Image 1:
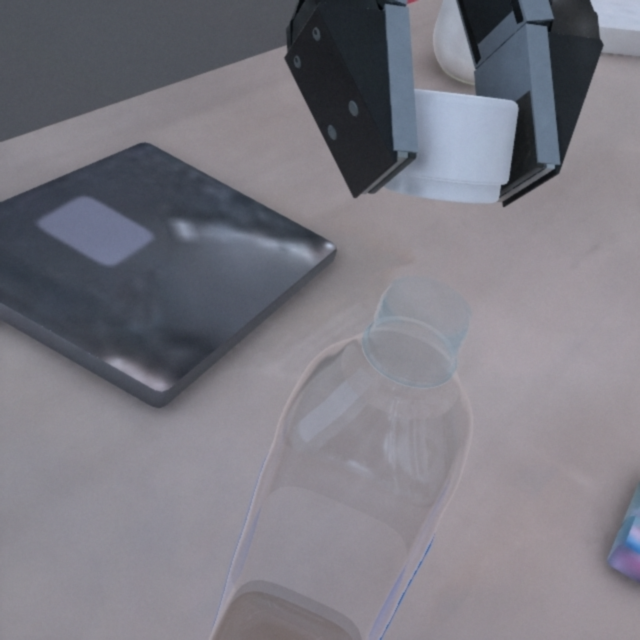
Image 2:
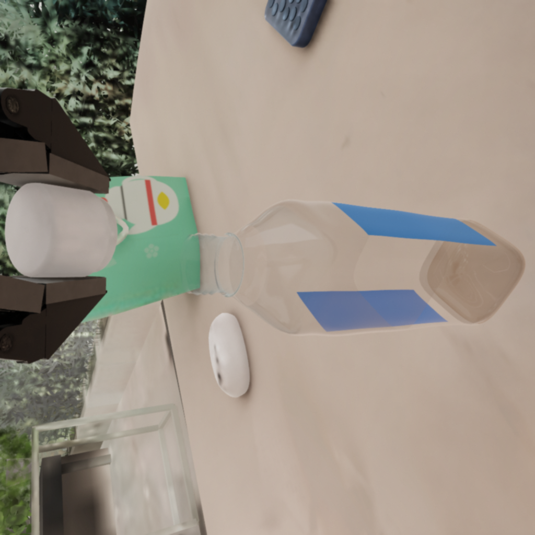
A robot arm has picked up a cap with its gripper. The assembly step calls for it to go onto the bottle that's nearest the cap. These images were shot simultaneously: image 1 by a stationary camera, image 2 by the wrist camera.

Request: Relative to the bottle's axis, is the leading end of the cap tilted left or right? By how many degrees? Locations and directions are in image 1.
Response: 13.6° right
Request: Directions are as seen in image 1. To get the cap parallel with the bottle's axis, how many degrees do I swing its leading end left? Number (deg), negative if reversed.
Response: +13.6
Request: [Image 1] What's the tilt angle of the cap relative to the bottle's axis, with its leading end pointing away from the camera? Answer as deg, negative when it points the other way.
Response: -23.4
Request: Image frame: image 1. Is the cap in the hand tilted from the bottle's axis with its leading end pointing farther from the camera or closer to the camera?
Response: Closer
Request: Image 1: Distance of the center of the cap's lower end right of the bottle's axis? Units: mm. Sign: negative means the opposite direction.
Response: -8.2
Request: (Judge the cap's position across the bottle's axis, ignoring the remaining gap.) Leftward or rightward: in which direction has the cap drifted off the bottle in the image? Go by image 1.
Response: Leftward
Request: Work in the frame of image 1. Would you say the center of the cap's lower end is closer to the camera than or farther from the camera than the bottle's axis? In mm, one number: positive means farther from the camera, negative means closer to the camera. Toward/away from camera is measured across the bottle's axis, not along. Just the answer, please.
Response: -6.3
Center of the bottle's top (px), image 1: (426, 310)
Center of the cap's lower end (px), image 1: (440, 193)
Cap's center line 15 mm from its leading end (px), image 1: (449, 133)
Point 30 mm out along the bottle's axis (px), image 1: (461, 225)
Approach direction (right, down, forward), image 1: [-0.24, 0.73, 0.64]
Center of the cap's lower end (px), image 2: (93, 234)
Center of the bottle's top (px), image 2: (194, 264)
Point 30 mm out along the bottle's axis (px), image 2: (121, 262)
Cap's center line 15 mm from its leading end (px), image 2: (54, 231)
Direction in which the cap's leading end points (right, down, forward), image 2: [0.54, 0.00, 0.84]
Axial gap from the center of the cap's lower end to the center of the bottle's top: 40.3 mm
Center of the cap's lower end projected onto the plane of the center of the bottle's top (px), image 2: (194, 240)
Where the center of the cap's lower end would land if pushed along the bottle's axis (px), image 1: (394, 311)
